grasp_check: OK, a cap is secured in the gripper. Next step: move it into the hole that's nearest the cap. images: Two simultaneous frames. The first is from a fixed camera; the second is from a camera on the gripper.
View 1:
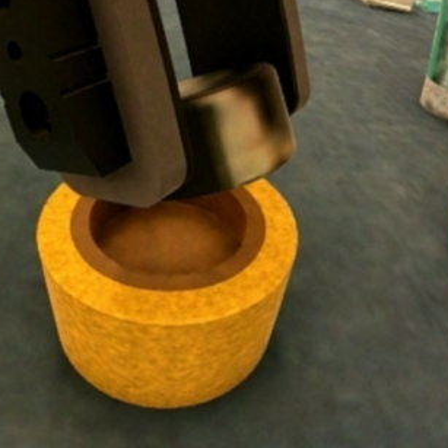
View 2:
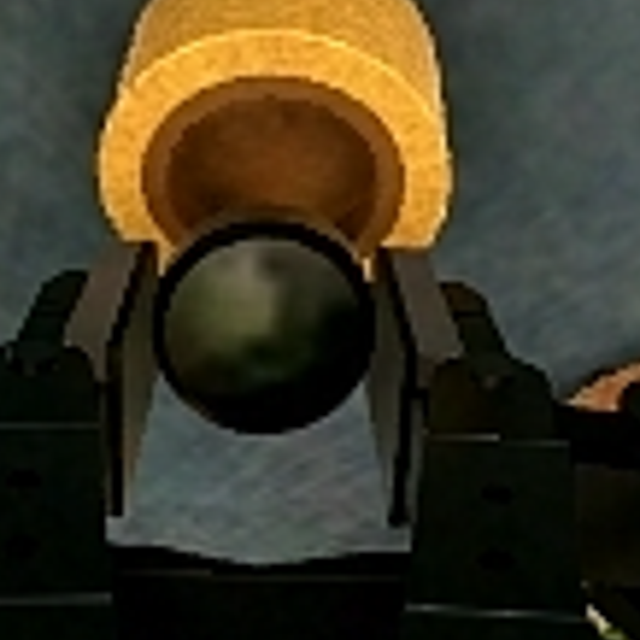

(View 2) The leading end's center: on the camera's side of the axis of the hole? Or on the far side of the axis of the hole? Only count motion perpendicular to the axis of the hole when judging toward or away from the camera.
far side
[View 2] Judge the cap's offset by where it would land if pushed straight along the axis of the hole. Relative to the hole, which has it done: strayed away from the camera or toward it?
away
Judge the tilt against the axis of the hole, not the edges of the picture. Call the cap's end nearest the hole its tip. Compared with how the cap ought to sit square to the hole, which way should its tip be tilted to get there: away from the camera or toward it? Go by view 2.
Toward it
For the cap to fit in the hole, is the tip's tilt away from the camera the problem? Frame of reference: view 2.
Yes
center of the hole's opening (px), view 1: (167, 216)
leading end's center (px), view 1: (210, 168)
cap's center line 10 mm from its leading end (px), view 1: (191, 112)
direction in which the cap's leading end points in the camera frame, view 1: [0.35, 0.89, 0.30]
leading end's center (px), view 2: (264, 303)
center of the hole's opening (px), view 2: (272, 187)
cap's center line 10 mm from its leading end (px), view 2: (262, 322)
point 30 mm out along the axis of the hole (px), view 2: (260, 325)
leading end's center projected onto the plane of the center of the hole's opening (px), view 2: (270, 235)
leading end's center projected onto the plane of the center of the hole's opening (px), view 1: (203, 237)
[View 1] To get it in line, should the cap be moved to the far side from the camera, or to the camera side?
To the far side from the camera, 5.5 mm.
